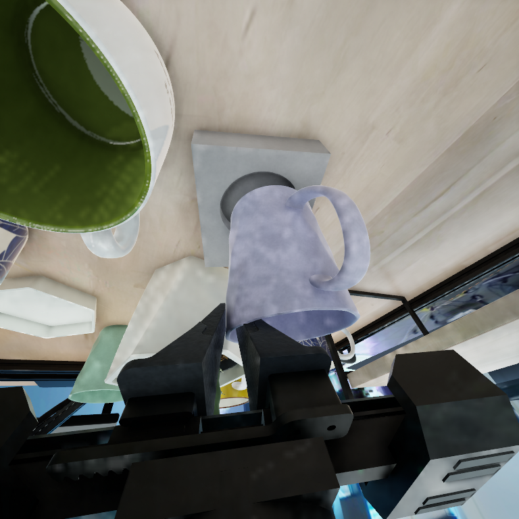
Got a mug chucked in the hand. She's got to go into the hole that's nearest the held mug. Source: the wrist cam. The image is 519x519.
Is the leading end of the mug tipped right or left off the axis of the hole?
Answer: Right
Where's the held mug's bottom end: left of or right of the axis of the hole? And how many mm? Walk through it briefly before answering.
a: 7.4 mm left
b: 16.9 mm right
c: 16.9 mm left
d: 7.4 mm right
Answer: Leading end at [270, 216], hole at [260, 210]
Gap along the axis ≈ 7.6 mm
Pushed straight in, it lands at [268, 211]
Its miss has a component of 8.1 px right
Scale that way ≈ 1.1 px/mm
Offset = 8.1 / 1.1 = 7.4 mm
So: d
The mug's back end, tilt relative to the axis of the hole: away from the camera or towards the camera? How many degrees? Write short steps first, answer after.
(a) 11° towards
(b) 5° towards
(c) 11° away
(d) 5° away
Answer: If it were straight, the mug would be seen about 37° from end-on
It's seen about 48° from end-on
Its back end leans 48 - 37 = 11° away from the camera, so its leading end points towards the camera
So: c
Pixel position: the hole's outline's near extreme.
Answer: [250, 173]
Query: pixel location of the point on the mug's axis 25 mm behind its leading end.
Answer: [274, 238]
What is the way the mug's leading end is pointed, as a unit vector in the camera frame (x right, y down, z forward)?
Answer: [-0.11, -0.85, 0.52]
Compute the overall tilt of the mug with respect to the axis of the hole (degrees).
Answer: 11
